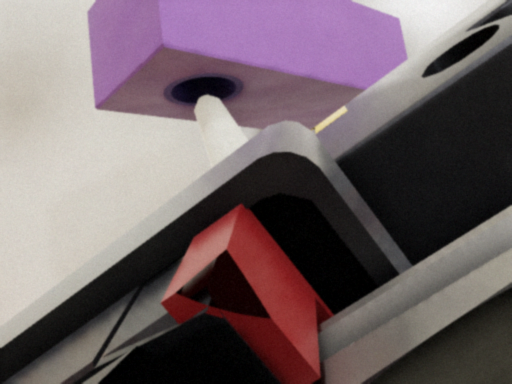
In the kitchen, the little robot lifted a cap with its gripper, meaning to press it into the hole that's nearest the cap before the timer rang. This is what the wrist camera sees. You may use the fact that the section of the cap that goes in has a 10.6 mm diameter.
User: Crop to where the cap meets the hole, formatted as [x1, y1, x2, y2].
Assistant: [130, 50, 270, 190]
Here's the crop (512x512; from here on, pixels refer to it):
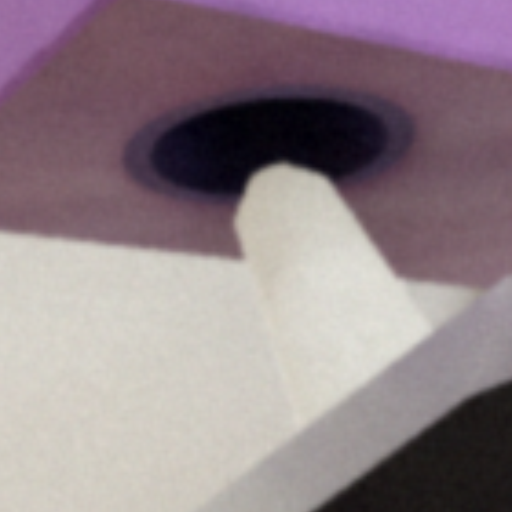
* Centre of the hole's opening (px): (270, 149)
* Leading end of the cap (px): (269, 177)
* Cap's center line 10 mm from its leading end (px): (335, 311)
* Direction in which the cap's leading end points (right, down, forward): [-0.43, -0.87, 0.23]
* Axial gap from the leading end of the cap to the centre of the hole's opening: 2 mm
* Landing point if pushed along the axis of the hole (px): (265, 147)
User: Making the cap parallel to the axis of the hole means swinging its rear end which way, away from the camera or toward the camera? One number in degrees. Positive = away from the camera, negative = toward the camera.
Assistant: +4
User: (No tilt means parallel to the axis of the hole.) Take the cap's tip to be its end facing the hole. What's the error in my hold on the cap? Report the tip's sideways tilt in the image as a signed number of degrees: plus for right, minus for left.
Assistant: -18°
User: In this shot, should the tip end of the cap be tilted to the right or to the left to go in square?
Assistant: It should be tilted to the right.
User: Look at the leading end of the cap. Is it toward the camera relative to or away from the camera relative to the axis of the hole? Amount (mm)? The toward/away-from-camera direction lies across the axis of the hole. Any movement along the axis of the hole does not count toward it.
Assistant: 0 mm
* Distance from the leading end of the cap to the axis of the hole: 0 mm
